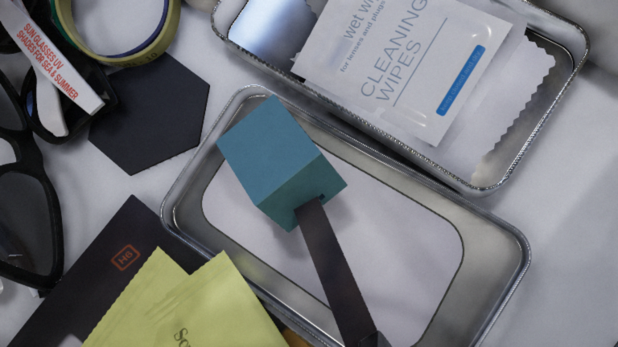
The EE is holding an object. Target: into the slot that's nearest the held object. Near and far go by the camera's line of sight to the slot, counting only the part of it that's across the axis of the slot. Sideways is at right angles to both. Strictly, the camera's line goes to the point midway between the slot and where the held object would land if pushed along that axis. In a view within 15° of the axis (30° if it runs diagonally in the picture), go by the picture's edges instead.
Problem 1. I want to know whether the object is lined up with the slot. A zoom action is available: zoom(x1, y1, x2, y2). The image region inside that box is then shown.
zoom(240, 150, 370, 280)
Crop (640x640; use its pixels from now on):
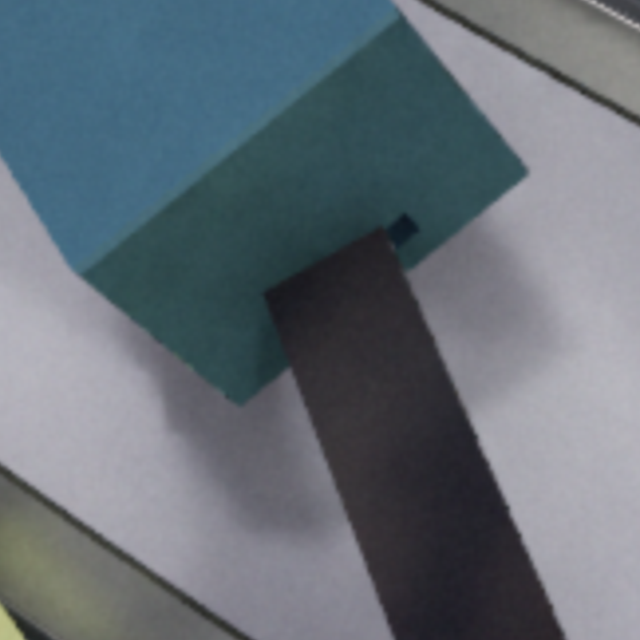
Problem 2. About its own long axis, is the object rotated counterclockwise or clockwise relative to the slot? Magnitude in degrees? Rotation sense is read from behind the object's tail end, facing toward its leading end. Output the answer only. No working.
clockwise, 7 degrees
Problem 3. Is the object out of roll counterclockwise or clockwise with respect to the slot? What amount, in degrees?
clockwise, 7 degrees
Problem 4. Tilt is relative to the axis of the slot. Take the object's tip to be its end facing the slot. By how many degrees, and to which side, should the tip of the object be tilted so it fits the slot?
10° to the left
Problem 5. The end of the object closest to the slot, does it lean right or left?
It leans right.
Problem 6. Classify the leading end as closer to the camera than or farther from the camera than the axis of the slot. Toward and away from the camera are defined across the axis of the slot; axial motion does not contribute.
closer
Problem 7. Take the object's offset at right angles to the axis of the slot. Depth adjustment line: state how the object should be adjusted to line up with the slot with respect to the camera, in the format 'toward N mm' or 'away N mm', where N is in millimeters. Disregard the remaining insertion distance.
away 3.4 mm
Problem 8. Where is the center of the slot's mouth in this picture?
[354, 268]
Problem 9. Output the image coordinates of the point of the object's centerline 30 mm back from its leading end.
[463, 589]
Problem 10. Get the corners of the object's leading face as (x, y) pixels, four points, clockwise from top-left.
[259, 286], [382, 225], [390, 239], [268, 300]
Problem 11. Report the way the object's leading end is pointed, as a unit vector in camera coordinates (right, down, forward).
[-0.32, -0.71, 0.62]
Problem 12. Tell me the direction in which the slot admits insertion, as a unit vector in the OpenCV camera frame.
[-0.48, -0.63, 0.61]
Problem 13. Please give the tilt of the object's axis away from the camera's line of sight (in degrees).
54 degrees
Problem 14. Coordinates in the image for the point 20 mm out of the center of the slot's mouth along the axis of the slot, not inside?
[487, 453]
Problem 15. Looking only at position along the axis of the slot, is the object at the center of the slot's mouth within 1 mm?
yes
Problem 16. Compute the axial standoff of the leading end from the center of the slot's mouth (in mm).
0.4 mm
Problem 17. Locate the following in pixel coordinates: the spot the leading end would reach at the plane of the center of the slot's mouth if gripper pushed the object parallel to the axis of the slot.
[322, 259]
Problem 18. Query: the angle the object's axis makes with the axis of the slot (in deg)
10 degrees
